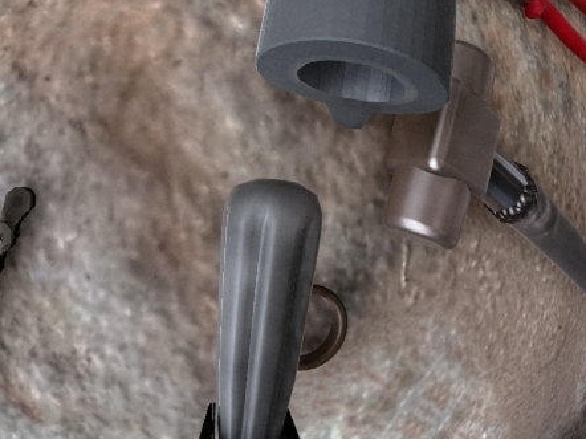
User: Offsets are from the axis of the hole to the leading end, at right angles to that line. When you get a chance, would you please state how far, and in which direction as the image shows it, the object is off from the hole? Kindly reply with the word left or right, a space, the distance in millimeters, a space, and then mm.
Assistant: left 12.9 mm

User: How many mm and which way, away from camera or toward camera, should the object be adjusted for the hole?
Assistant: 5.7 mm away from the camera.

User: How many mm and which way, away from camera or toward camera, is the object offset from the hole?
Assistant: 5.7 mm toward the camera.

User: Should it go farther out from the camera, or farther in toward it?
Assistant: Farther out from the camera, 5.7 mm.

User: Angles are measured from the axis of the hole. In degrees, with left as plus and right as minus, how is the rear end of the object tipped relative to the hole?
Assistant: -3°

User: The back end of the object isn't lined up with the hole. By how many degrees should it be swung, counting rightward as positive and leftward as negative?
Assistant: -3°

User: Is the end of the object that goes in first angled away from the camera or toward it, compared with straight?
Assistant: away
